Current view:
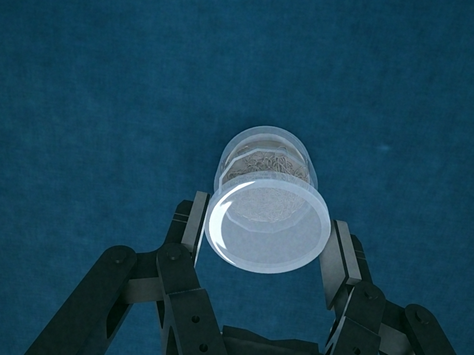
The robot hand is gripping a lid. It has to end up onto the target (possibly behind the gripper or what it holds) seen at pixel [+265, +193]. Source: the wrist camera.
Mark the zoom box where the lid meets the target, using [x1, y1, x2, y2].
[160, 90, 380, 310]
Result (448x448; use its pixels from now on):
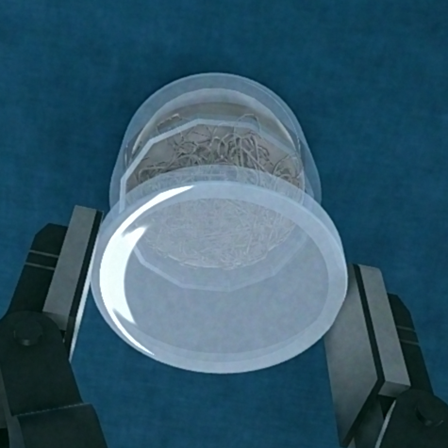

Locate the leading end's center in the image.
[216, 268]

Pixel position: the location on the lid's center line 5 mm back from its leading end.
[216, 282]

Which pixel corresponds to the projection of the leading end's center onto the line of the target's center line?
[216, 258]

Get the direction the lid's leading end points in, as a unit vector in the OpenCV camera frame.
[0.08, -0.56, 0.82]

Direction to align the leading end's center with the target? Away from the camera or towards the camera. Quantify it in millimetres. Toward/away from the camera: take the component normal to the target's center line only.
towards, 3 mm

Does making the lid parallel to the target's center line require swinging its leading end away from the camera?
yes

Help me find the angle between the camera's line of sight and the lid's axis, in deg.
41°

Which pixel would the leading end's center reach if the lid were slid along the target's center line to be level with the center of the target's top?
[215, 218]

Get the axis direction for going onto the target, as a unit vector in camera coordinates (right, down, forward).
[0.06, -0.42, 0.91]

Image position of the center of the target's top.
[214, 210]

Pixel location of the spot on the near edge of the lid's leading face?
[212, 164]

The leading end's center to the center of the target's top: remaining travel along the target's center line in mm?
26 mm

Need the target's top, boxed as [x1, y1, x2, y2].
[118, 119, 312, 291]

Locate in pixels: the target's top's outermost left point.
[117, 212]
